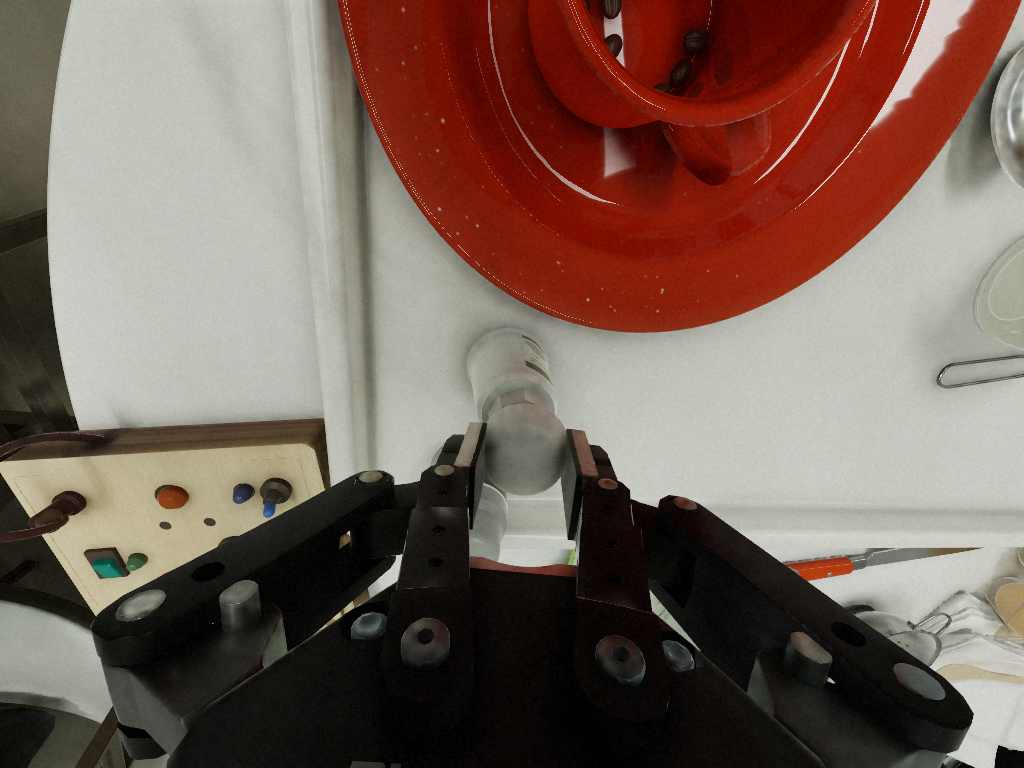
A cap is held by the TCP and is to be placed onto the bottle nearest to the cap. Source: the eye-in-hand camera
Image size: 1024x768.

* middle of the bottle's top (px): (521, 428)
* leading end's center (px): (524, 441)
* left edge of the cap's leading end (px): (482, 447)
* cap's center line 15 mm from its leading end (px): (523, 465)
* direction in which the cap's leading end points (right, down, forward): [0.05, -0.41, 0.91]
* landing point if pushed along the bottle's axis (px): (519, 421)
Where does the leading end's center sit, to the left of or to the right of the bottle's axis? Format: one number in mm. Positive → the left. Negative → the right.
0.1
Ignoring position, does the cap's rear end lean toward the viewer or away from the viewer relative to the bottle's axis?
toward
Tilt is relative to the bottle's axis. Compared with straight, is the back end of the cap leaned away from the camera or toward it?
Toward the camera
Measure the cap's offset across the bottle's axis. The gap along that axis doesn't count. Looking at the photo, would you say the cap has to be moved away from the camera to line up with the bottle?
Yes
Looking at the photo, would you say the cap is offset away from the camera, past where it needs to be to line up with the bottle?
No
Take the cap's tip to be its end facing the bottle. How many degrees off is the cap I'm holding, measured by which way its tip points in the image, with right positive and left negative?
8°
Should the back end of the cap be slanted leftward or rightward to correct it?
It should be slanted rightward.
